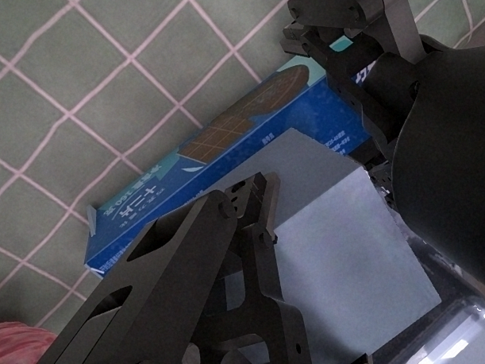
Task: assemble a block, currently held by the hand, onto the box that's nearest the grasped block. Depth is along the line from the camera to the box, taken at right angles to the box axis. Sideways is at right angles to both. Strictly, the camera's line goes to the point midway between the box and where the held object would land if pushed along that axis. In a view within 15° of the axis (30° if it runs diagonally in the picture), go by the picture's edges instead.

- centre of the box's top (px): (263, 173)
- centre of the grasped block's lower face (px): (274, 217)
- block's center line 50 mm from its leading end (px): (308, 265)
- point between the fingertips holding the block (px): (302, 246)
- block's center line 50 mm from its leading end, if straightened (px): (316, 273)
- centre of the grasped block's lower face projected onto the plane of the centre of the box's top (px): (264, 203)
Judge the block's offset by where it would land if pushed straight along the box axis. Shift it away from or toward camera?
Toward
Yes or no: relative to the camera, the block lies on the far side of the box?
Yes
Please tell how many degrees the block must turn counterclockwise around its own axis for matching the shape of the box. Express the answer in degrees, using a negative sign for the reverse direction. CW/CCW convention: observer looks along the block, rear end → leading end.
1
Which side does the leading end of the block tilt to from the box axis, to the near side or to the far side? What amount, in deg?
far side, 7°
